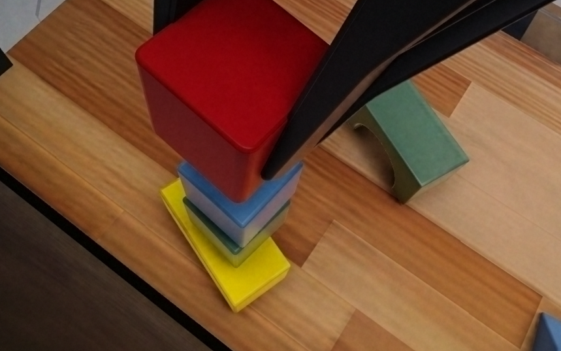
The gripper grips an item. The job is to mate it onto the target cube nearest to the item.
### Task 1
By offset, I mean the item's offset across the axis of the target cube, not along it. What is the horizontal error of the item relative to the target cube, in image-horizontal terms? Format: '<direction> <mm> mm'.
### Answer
left 1.3 mm
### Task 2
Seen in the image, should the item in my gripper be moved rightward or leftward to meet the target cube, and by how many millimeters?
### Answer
Rightward, 1.3 mm
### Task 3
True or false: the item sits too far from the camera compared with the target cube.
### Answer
False
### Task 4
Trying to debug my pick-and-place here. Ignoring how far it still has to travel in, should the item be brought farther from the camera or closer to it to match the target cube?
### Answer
Farther
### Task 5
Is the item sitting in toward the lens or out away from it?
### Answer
in
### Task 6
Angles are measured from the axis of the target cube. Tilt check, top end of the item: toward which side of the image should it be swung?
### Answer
Left
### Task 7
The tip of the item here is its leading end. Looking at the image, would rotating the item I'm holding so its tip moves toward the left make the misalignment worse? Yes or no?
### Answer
Yes
